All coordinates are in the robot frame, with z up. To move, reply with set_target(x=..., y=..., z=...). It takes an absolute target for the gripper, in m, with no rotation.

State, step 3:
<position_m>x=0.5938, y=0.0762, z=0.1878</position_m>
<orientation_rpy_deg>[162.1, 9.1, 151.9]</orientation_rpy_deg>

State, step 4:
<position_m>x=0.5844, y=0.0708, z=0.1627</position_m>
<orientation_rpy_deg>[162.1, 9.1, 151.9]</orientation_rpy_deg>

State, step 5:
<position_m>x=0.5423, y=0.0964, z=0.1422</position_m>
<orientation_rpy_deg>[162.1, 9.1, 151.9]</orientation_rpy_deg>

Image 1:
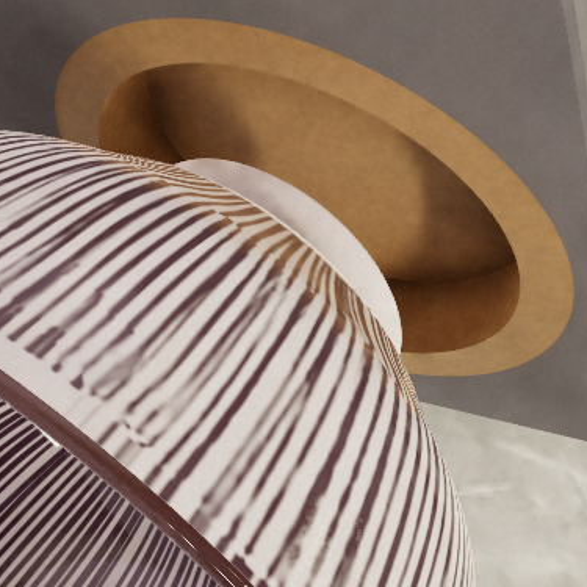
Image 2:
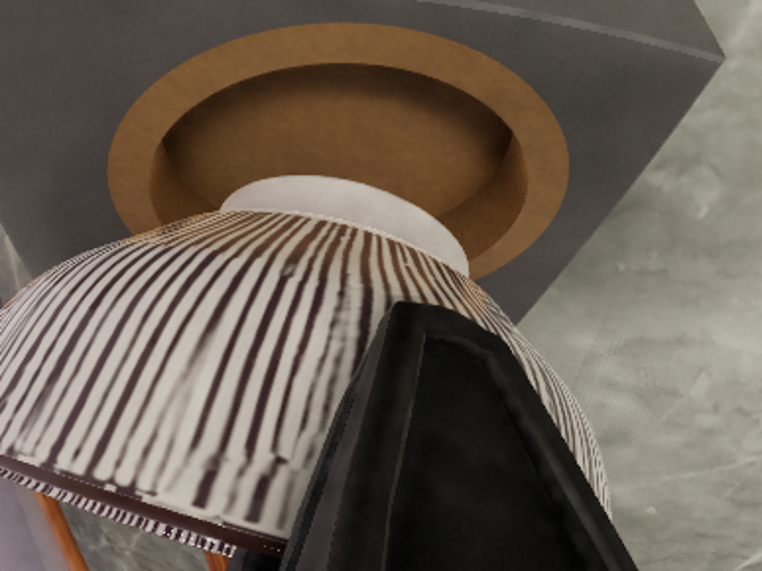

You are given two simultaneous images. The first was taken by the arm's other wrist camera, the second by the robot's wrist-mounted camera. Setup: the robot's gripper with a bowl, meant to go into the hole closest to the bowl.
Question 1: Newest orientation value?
[162.1, 9.1, 151.9]
